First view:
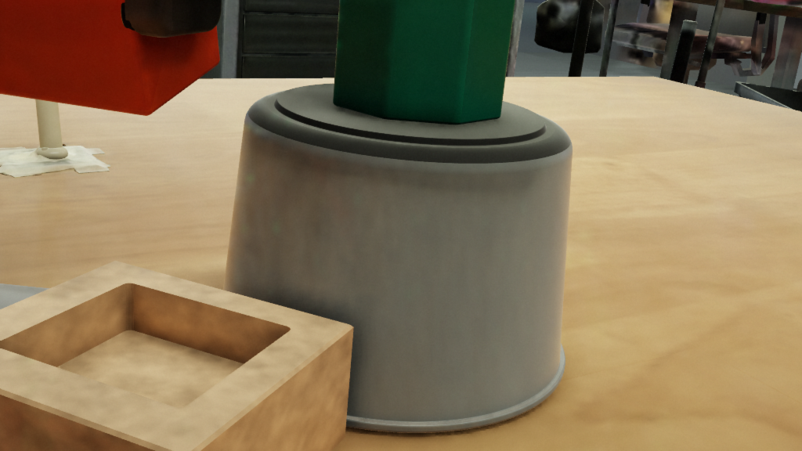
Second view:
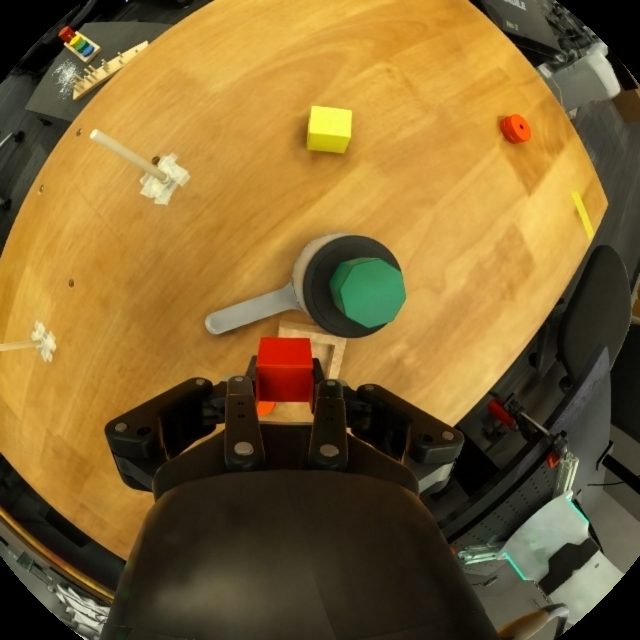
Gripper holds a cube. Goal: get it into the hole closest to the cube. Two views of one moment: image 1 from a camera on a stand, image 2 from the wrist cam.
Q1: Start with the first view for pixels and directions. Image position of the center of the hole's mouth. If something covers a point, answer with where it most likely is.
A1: (151, 336)

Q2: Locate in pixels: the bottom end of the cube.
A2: (109, 79)

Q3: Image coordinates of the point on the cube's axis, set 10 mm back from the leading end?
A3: (102, 27)

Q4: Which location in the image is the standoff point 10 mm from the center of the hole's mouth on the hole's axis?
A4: (150, 284)

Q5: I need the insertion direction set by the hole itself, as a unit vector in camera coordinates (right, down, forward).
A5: [-0.09, 0.94, 0.32]

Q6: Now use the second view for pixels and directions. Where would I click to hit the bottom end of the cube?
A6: (285, 354)

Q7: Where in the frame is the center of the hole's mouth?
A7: (309, 360)

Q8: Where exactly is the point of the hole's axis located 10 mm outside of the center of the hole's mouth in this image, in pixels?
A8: (310, 365)

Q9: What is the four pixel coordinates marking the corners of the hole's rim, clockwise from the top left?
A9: (290, 338), (335, 344), (327, 381), (284, 375)

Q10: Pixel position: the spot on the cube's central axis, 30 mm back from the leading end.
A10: (284, 382)

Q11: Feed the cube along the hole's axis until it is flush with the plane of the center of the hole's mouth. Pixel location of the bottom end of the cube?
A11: (285, 337)

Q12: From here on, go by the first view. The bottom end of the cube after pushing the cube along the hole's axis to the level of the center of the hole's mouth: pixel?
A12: (113, 277)

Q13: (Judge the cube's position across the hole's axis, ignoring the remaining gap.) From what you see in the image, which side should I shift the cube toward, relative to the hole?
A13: The right

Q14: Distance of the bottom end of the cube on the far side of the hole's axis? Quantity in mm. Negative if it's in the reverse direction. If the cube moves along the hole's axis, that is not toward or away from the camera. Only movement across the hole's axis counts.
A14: 28.3

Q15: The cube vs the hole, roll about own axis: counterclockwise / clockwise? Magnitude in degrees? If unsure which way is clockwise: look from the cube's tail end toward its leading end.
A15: Counterclockwise, 8°

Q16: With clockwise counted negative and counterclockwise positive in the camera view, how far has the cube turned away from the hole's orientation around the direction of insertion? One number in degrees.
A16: +8°

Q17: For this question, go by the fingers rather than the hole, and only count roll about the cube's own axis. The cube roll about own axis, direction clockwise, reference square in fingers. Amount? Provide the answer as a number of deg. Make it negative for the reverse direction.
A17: -2

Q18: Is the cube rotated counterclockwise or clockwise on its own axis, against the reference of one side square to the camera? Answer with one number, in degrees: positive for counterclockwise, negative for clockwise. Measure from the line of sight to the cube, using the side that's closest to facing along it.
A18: -35

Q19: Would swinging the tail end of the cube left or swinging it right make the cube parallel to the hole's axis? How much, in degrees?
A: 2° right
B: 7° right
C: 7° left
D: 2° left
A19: B

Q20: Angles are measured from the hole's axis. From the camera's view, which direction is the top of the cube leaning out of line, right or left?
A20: Left

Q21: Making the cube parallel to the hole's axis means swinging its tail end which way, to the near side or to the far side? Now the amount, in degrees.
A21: Far side, 11°

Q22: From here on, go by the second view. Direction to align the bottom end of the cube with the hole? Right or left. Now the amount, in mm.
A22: Right, 17.9 mm

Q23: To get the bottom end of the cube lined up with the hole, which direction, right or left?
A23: Right

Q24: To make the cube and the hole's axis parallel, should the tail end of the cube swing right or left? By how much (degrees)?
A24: Right, 2°

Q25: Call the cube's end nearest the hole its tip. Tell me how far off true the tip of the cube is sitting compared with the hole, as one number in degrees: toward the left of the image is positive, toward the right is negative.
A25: -2°
